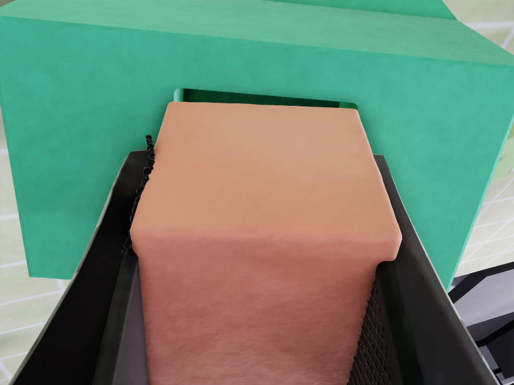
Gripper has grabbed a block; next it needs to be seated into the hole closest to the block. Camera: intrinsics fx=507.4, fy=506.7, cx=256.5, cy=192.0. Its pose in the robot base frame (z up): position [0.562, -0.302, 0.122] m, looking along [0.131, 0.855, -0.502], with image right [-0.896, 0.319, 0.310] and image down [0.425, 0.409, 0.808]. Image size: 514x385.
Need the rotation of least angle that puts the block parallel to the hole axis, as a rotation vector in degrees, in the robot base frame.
[5, -2, -2]
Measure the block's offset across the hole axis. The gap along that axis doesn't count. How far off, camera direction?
2 mm too close to the camera.
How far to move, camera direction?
2 mm away from the camera.
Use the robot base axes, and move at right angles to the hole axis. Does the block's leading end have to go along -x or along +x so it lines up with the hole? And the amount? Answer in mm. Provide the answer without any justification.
+x, 1 mm
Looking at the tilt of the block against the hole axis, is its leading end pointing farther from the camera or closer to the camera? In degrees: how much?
closer, 6°
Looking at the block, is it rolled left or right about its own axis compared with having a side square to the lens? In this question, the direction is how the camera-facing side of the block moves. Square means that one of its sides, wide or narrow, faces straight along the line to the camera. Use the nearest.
right
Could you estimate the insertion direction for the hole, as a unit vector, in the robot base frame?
[-0.10, 0.52, -0.85]
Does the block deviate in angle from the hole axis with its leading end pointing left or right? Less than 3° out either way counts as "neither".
neither
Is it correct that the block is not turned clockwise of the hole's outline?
Yes
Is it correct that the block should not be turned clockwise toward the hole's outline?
No
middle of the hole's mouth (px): (257, 178)
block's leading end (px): (258, 184)
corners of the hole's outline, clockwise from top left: (171, 86), (359, 103), (327, 254), (169, 242)
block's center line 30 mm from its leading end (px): (258, 300)
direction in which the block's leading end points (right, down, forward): [0.00, -0.59, 0.81]
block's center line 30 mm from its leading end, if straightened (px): (260, 285)
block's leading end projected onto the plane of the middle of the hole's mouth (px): (257, 169)
